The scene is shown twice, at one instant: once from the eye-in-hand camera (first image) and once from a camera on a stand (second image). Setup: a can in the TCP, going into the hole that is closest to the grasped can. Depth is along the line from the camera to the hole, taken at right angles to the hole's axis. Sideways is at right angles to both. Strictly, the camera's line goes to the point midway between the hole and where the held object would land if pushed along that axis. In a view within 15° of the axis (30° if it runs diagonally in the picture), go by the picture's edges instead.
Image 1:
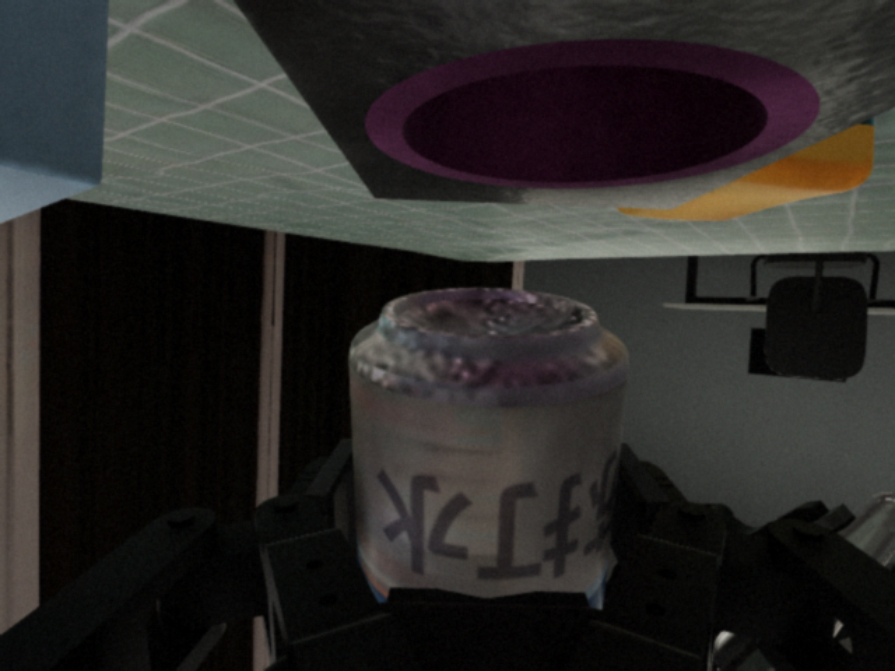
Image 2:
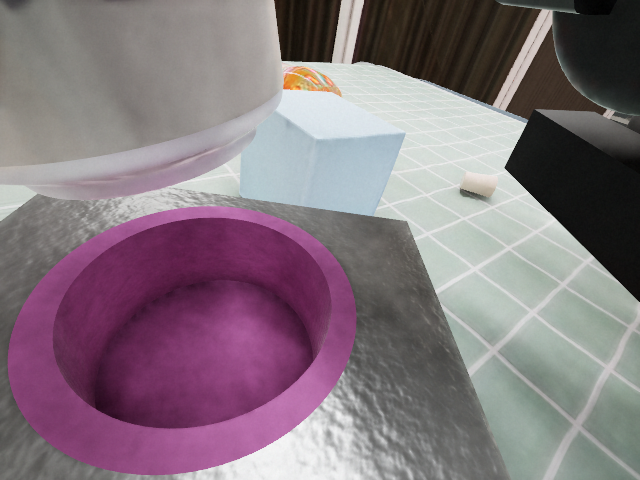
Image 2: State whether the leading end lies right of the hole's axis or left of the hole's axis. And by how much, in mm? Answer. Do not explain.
Left, 9.1 mm
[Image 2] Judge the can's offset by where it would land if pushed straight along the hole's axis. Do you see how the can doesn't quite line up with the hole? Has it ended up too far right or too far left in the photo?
It's ended up too far left.
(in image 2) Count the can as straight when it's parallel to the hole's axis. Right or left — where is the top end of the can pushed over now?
It is pushed over to the left.
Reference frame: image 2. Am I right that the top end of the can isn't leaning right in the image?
Yes
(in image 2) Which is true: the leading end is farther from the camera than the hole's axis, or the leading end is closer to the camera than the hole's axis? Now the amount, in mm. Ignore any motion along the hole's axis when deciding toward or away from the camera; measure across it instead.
Farther, 18.9 mm
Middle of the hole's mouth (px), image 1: (571, 142)
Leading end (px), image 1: (488, 307)
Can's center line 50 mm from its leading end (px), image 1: (482, 496)
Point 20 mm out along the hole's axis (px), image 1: (566, 242)
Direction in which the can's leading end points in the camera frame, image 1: [0.01, -0.96, -0.28]
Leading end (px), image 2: (151, 143)
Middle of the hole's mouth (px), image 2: (210, 290)
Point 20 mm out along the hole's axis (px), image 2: (206, 234)
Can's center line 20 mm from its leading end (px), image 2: (108, 42)
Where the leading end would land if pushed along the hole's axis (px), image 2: (170, 249)
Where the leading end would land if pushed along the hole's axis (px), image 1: (494, 161)
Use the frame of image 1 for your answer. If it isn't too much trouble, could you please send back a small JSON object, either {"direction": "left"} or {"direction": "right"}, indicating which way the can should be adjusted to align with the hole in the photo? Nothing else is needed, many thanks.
{"direction": "right"}
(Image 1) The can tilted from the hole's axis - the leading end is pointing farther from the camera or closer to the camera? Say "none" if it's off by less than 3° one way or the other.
Closer
